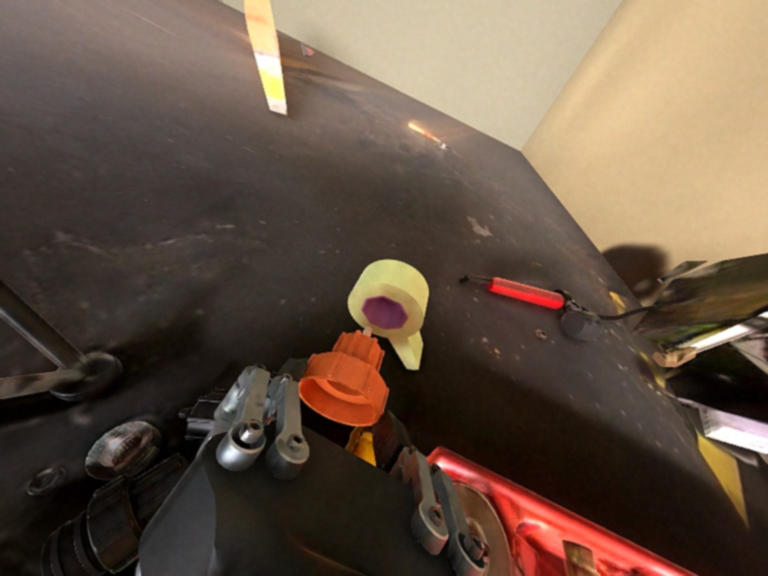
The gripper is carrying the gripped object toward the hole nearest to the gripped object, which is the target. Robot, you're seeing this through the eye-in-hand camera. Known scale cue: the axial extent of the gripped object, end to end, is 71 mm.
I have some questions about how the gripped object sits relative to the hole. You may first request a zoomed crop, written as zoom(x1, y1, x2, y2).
zoom(260, 230, 460, 430)
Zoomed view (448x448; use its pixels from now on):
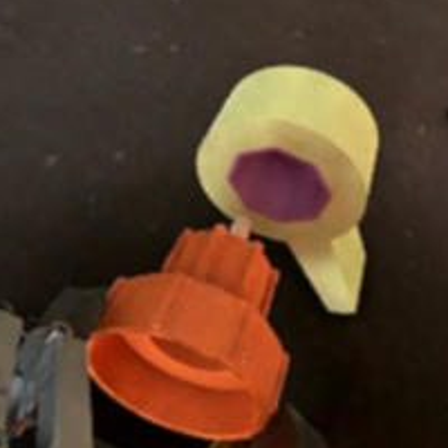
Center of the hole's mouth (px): (278, 187)
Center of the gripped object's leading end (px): (244, 220)
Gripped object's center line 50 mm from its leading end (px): (198, 327)
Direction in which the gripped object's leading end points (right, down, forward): [0.26, -0.57, 0.78]
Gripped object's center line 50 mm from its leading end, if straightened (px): (196, 332)
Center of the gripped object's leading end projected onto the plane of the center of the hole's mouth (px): (257, 188)

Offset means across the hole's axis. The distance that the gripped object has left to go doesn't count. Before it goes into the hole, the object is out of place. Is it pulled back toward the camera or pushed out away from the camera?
Pushed out

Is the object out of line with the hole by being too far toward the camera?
No

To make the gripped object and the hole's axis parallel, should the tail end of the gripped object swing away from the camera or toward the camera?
Away

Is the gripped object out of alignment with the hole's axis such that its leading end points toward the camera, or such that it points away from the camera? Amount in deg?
Away, 4°
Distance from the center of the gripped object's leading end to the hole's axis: 0.0100 m
